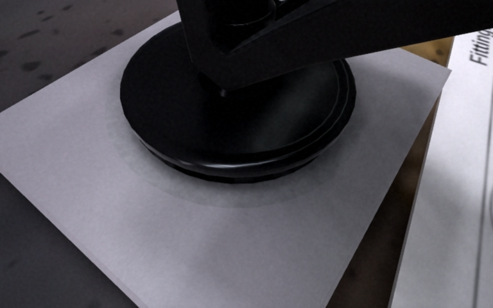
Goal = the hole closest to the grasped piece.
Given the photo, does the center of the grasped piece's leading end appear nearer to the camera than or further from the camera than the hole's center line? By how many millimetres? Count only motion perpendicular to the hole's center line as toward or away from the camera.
nearer, 4.0 mm
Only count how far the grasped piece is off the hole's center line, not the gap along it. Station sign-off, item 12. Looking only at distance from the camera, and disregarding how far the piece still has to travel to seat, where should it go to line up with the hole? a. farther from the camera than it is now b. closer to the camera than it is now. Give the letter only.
a
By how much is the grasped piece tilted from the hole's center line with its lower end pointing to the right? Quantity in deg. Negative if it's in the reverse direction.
2
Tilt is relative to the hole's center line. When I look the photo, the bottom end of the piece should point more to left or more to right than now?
left
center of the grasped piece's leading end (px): (239, 81)
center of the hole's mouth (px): (236, 93)
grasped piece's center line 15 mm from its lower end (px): (238, 42)
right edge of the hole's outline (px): (339, 97)
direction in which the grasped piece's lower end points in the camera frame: [-0.02, 0.58, 0.81]
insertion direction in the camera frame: [-0.05, 0.57, 0.82]
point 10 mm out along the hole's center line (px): (237, 71)
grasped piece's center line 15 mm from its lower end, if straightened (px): (240, 43)
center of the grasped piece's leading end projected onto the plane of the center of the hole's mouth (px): (238, 100)
